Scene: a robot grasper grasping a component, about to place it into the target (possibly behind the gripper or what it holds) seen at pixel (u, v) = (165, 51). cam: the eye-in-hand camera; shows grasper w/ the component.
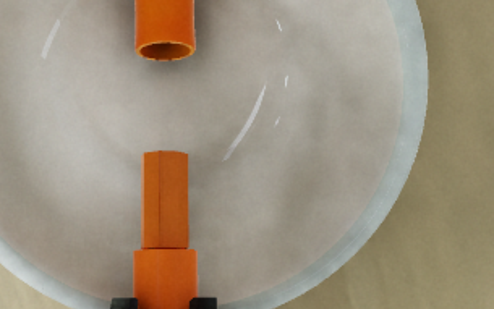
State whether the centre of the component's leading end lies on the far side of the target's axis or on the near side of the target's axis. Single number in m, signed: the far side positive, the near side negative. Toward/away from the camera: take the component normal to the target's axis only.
-0.0018
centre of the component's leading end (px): [164, 155]
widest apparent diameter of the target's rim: 51 px
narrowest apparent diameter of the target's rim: 17 px
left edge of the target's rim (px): [139, 51]
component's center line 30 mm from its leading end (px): [164, 261]
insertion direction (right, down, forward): [-0.01, -0.99, 0.14]
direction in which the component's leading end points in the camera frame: [0.00, -0.99, 0.13]
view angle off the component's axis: 79°
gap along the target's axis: 0.0310 m
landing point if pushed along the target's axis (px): [163, 49]
